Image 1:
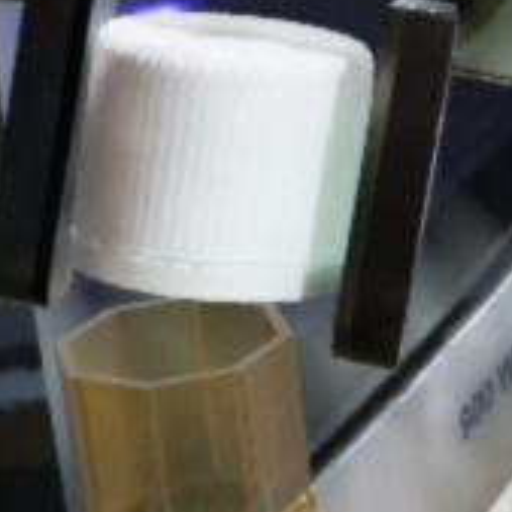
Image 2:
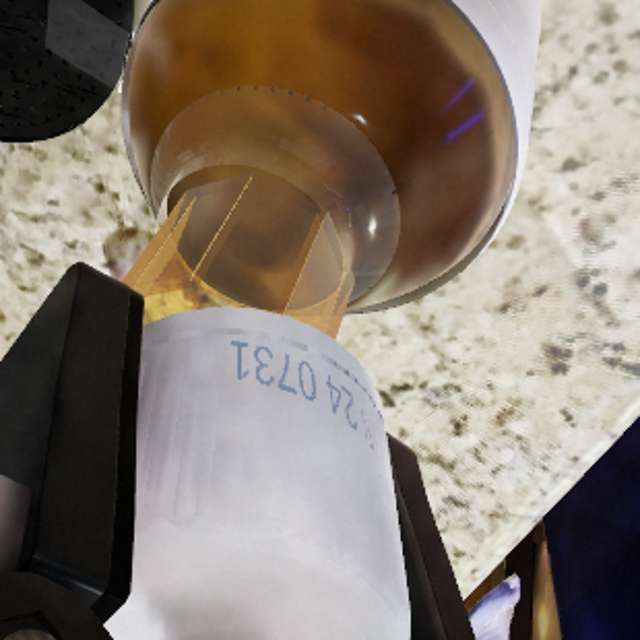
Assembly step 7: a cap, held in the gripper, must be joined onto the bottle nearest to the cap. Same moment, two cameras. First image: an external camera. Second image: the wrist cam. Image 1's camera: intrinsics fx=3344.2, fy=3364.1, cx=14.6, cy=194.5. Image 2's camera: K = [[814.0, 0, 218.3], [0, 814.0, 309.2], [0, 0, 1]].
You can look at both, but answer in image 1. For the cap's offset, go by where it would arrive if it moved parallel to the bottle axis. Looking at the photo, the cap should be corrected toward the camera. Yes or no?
Yes
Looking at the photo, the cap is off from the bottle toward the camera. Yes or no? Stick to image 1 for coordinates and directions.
No
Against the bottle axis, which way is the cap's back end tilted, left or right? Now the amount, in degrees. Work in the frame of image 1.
right, 12 degrees
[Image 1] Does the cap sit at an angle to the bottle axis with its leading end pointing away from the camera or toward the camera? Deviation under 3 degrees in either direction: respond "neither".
toward
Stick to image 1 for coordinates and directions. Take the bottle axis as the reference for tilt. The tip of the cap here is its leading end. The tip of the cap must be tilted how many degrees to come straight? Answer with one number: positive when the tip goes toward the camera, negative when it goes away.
-7°
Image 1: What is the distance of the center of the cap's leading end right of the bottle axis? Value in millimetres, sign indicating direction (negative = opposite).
5.1
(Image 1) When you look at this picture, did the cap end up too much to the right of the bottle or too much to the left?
right
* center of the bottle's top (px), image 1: (172, 337)
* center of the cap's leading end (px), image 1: (210, 267)
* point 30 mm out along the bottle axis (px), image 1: (132, 66)
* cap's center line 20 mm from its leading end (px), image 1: (225, 79)
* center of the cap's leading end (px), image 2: (231, 426)
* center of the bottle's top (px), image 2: (201, 372)
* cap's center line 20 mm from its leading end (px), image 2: (217, 599)
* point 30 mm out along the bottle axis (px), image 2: (79, 606)
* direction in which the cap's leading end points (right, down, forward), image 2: [0.07, -0.60, 0.80]
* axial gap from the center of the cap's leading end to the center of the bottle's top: 6.4 mm
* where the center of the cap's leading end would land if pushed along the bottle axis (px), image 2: (249, 385)
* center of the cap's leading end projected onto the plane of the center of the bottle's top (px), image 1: (218, 323)
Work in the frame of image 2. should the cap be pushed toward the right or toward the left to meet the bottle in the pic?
toward the left
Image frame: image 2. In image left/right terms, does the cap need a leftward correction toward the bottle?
Yes
